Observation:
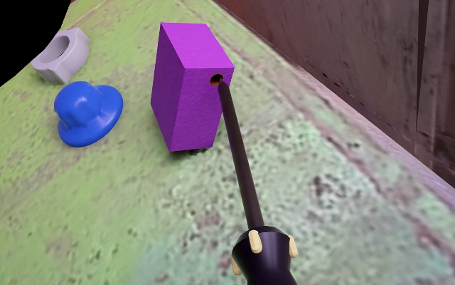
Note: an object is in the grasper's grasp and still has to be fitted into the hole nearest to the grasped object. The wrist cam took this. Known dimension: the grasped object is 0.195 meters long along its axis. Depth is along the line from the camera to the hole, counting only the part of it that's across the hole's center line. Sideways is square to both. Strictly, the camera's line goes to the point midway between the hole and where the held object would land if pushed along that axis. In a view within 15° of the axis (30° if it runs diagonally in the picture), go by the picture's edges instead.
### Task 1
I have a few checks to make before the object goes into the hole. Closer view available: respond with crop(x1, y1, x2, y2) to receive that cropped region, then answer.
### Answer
crop(170, 40, 270, 140)
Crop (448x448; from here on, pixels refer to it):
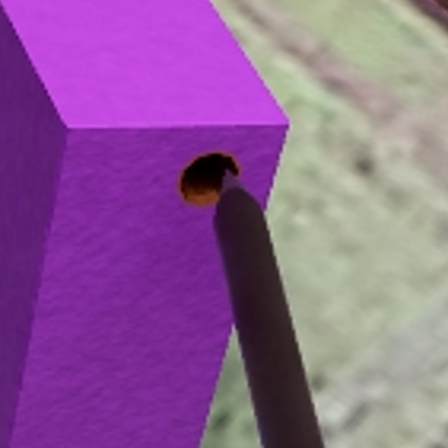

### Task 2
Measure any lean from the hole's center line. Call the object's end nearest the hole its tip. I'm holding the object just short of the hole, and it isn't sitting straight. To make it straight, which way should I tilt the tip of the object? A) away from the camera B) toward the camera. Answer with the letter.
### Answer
B

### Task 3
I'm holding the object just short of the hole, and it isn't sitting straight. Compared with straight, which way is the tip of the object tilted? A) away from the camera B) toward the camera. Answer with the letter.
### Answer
A

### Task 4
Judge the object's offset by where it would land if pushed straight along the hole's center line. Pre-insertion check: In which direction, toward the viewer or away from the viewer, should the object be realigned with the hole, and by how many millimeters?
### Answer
Away from the viewer, 3.6 mm

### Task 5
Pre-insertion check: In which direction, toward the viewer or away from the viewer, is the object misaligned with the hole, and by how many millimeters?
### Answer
Toward the viewer, 3.6 mm

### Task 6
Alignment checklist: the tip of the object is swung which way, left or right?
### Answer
right

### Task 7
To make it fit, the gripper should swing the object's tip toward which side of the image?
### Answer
Left

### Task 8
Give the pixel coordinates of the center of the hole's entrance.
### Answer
[209, 179]

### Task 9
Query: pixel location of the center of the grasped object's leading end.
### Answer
[226, 167]

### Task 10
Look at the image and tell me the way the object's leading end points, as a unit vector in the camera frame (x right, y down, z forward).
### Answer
[-0.15, -0.69, 0.71]

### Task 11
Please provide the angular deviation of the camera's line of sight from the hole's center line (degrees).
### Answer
42

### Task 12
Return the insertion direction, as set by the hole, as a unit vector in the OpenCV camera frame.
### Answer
[-0.37, -0.68, 0.63]

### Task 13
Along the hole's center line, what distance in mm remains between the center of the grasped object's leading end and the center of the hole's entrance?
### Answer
3.7 mm

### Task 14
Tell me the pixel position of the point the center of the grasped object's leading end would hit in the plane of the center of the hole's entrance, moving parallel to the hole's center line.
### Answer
[214, 148]
